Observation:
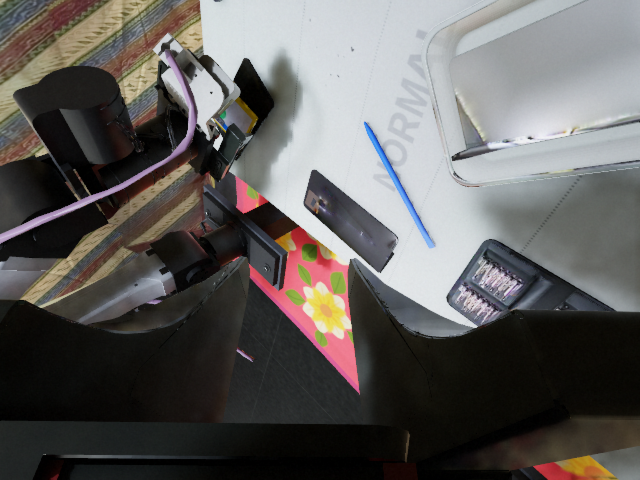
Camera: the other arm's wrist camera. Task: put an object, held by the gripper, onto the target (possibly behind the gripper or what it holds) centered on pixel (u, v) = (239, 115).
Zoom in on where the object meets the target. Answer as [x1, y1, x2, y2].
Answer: [150, 0, 350, 200]
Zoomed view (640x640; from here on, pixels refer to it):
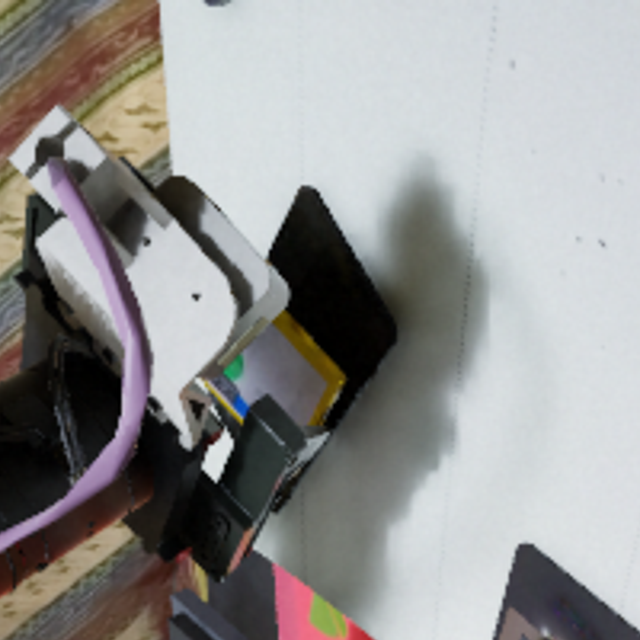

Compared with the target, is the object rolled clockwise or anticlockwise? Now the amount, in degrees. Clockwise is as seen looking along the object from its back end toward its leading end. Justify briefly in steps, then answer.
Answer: Across its leading end, its midline runs from [216, 314] to [321, 429]
Matched to the target, that would run from [217, 313] to [320, 430]
So it's rolled about 2° anticlockwise
=> anticlockwise, 2°

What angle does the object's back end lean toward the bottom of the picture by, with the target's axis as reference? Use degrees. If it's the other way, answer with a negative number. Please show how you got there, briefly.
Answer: Leading end at [269, 372]
10 mm back along its center line: [252, 382]
If it were straight, that would be at [250, 377]
The difference has a component of 5.8 px toward the bottom of the picture
At about 2.5 px/mm, that's 5.8 / 2.5 = 2.3 mm
Its back end leans asin(2.3 / 10) = 13° that way, so its leading end points toward the top of the picture
=> 13

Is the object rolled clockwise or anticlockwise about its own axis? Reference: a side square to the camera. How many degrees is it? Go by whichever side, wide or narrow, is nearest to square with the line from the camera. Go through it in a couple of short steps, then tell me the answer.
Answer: Across its leading end, its midline runs from [216, 314] to [321, 429]
Square to the camera, that would run from [224, 302] to [311, 438]
So it's rolled about 19° anticlockwise
=> anticlockwise, 19°

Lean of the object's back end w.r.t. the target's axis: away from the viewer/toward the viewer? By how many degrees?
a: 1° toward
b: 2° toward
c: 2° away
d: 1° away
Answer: b
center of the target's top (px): [286, 368]
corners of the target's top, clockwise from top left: [302, 175], [397, 336], [275, 516], [200, 392]
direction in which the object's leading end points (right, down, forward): [0.59, -0.63, 0.51]
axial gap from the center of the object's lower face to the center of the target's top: 12.6 mm
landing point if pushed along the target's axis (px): [293, 366]
